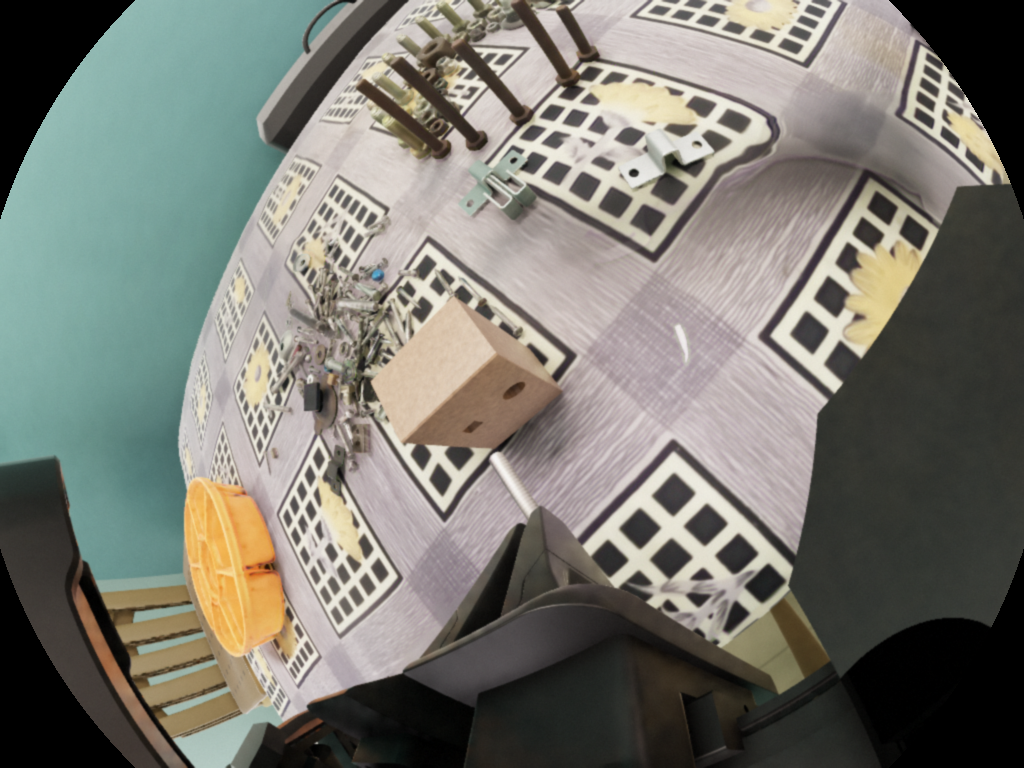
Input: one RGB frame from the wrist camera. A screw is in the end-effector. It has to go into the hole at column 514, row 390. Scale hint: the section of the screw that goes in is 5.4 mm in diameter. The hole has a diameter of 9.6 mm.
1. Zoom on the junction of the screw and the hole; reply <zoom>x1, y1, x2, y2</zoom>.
<zoom>330, 350, 550, 570</zoom>
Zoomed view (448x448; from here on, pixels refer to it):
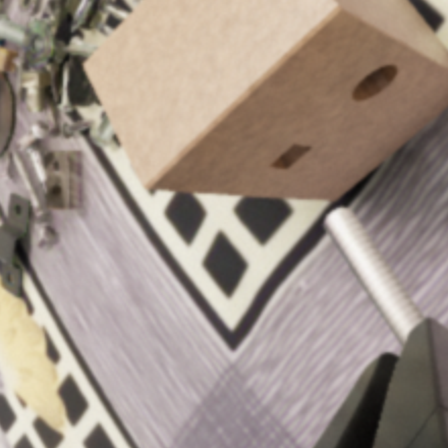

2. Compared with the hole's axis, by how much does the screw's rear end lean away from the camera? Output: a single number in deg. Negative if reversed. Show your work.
If it were straight, the screw would be seen about 74° from end-on
It's seen about 68° from end-on
Its rear end leans 74 - 68 = 6° closer to the camera, so its leading end points farther from the camera
Answer: -6

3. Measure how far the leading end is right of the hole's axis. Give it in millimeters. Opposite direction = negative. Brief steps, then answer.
Leading end at (335, 214), hole at (375, 83)
Gap along the axis ≈ 16.5 mm
Pushed straight in, it lands at (285, 137)
Its miss has a component of 105.3 px left
Scale that way ≈ 5.71 px/mm
Offset = 105.3 / 5.71 = 18.4 mm
Answer: -18.4

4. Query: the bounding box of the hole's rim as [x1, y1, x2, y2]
[351, 64, 397, 101]

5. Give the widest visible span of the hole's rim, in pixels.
54 px

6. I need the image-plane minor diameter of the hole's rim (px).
20 px

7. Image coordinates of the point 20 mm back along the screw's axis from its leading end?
(400, 313)

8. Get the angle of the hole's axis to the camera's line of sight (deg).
68°

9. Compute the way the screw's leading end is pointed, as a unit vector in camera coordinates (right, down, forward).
[-0.53, -0.70, 0.49]

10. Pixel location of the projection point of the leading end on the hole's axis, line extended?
(428, 156)

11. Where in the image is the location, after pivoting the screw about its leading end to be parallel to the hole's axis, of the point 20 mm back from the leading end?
(401, 314)
